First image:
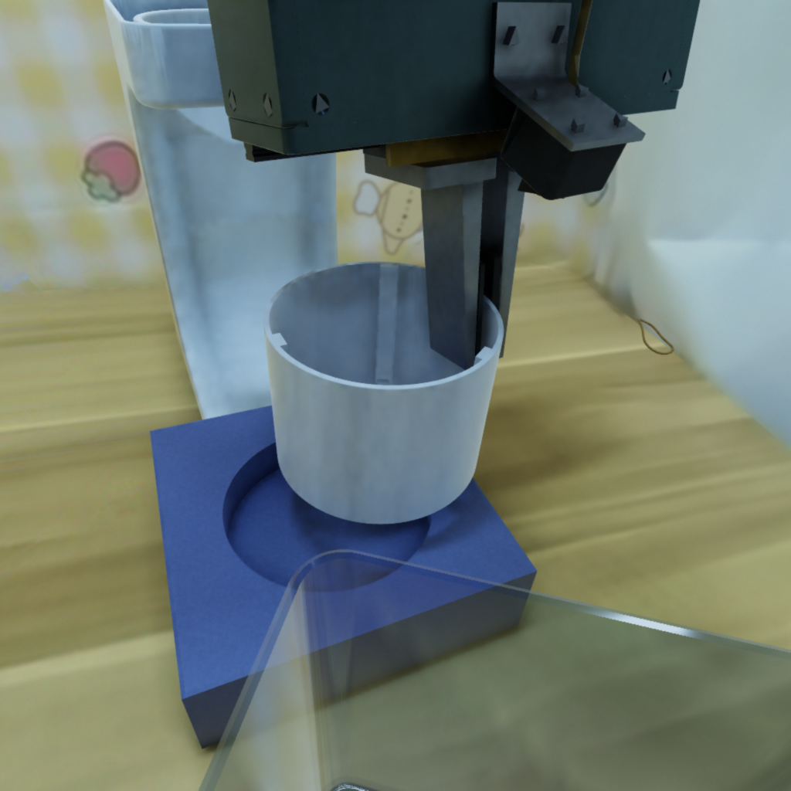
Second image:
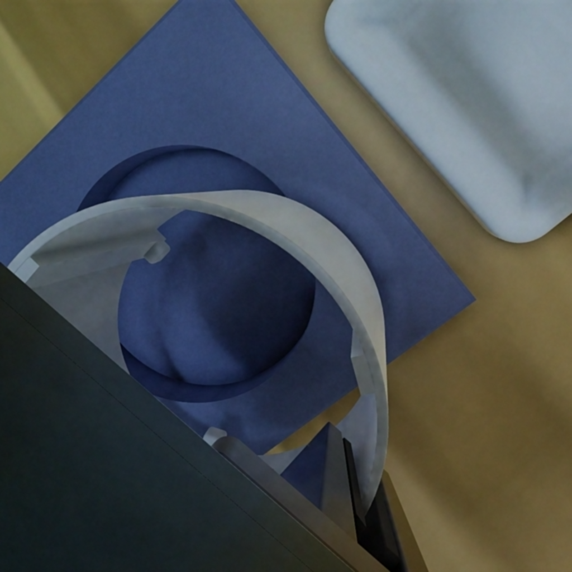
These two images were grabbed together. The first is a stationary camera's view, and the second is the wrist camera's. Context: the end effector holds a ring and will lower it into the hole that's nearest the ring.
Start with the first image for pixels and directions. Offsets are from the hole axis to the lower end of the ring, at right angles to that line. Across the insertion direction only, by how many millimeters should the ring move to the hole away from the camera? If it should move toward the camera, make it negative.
-16.5 mm

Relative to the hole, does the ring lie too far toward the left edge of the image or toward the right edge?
It lies too far toward the right edge.

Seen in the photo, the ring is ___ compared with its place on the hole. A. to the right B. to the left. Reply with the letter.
A

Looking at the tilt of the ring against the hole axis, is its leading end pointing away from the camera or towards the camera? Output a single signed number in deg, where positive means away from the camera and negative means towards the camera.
0

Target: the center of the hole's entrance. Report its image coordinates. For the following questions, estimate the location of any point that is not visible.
(329, 499)

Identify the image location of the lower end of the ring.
(378, 443)

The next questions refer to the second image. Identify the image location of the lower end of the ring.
(242, 331)

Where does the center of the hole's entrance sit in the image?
(185, 278)

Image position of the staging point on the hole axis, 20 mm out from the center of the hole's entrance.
(163, 290)

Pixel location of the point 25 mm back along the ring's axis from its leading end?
(219, 357)

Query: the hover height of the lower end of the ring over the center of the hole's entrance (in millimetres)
15.3

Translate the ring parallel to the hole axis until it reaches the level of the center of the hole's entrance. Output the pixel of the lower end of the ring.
(253, 319)

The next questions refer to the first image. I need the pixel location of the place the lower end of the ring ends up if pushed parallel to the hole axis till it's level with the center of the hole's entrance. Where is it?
(377, 469)

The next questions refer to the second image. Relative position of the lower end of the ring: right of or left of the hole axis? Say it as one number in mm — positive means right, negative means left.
22.4
